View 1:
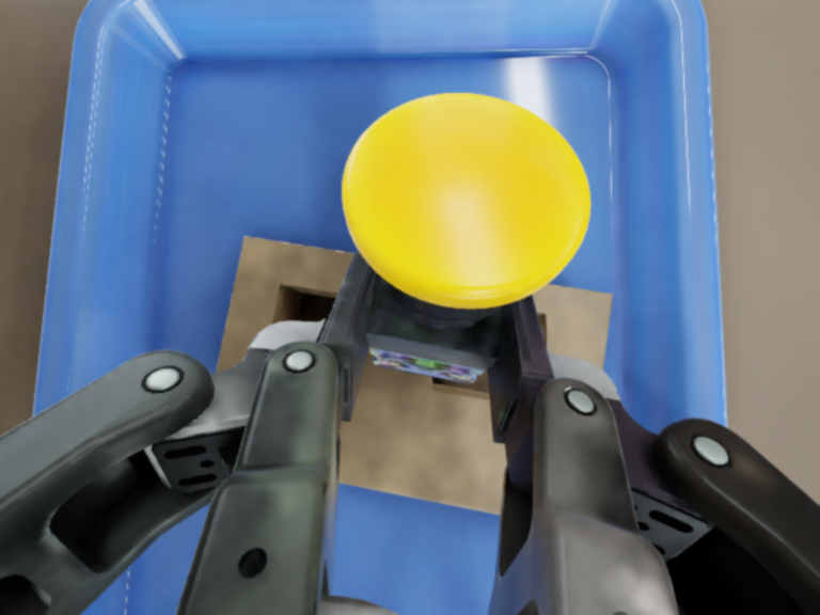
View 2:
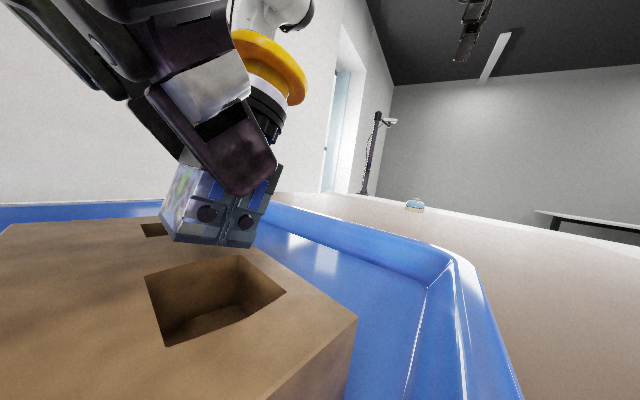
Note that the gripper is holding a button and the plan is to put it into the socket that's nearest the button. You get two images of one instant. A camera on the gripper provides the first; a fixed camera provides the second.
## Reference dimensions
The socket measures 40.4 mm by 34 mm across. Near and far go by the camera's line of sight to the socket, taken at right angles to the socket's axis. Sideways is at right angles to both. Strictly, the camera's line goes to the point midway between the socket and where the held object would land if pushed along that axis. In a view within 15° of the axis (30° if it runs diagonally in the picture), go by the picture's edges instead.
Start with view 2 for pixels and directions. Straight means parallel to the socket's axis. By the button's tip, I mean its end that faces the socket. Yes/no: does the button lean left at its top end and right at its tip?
no
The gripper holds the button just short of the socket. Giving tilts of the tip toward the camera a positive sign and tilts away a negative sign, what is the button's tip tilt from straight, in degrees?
+4°
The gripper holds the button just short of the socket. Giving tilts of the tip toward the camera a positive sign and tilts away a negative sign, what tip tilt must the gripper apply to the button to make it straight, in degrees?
-4°
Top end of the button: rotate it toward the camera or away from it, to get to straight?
Toward
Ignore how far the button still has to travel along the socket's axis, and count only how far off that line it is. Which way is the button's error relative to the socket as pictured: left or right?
Left
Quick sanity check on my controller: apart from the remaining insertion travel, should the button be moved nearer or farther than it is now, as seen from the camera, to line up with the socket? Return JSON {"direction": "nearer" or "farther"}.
{"direction": "nearer"}
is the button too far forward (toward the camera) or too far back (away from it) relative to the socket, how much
too far back, 21.6 mm
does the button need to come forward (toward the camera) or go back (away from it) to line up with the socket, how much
forward, 21.6 mm
